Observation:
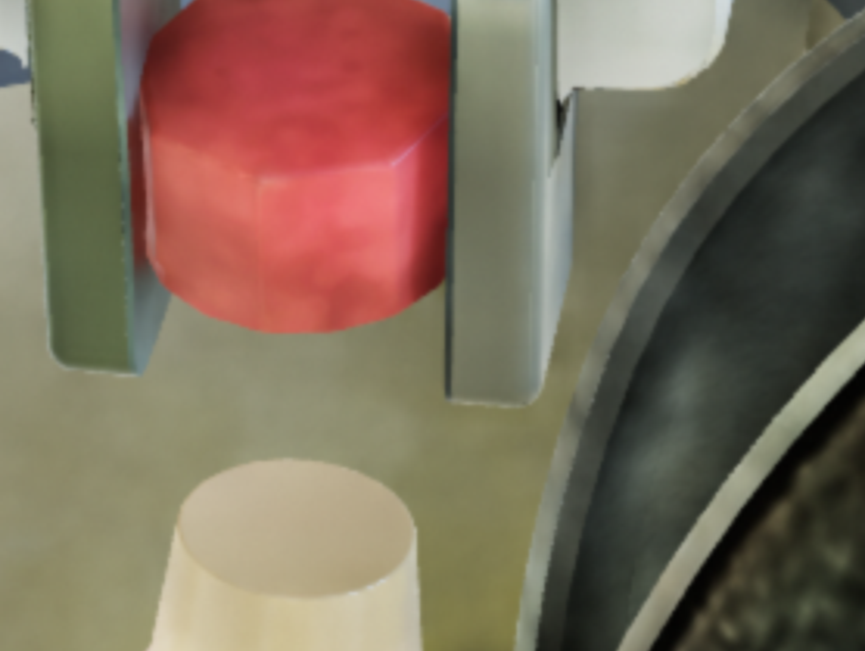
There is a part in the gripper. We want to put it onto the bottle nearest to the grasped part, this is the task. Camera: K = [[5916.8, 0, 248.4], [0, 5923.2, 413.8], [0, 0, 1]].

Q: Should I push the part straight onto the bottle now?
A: No. Tilt the part's top 4° to the right and 7° further from the camera, pivoting on its lower end. Shift the part 2.5 mm nearer to the camera. Then guide it straight on.
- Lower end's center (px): (305, 225)
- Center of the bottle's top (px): (296, 527)
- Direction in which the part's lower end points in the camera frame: [0.03, 0.75, 0.66]
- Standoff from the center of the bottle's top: 25.6 mm
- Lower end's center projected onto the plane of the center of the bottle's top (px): (285, 507)
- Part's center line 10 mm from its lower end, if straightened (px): (312, 109)
